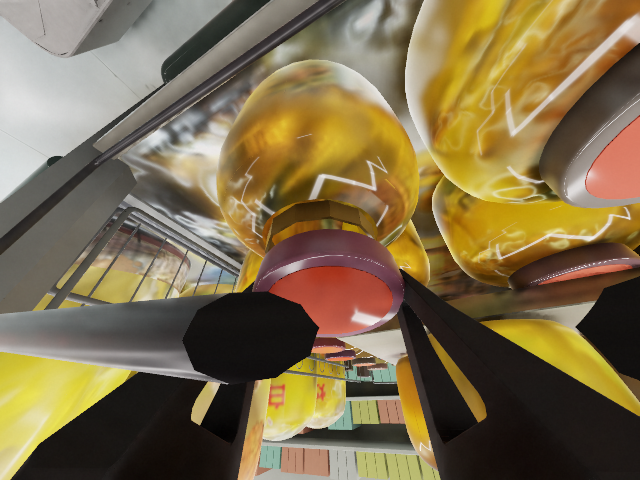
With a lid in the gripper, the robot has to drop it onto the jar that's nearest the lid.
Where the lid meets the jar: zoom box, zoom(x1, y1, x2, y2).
zoom(220, 170, 430, 380)
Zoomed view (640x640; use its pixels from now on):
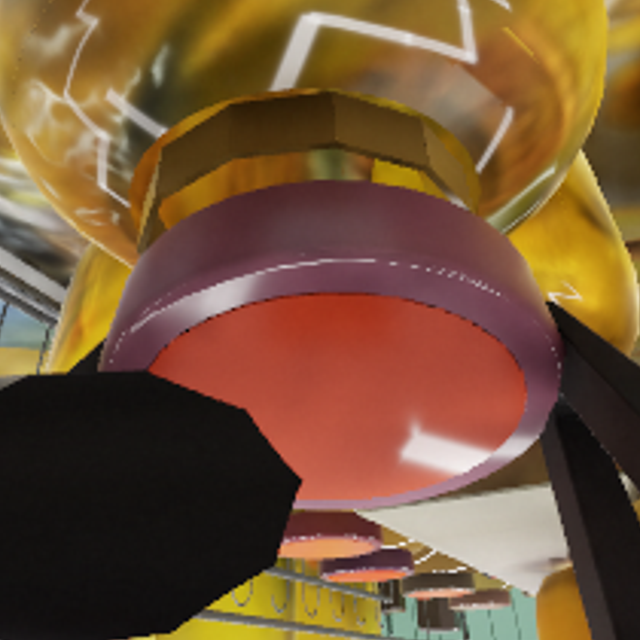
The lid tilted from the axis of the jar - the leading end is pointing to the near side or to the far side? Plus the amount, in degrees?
11.1° to the far side
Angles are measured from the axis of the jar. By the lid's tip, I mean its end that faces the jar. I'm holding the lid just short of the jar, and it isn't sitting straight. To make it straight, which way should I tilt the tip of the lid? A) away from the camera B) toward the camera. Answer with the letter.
B
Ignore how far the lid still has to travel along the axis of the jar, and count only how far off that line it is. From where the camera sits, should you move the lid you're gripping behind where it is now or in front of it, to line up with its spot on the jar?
In front
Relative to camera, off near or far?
Far
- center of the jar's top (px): [308, 258]
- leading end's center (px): [329, 340]
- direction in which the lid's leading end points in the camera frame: [0.00, -0.66, 0.75]
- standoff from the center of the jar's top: 15.2 mm
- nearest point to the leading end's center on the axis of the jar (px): [311, 332]
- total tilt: 11.2°
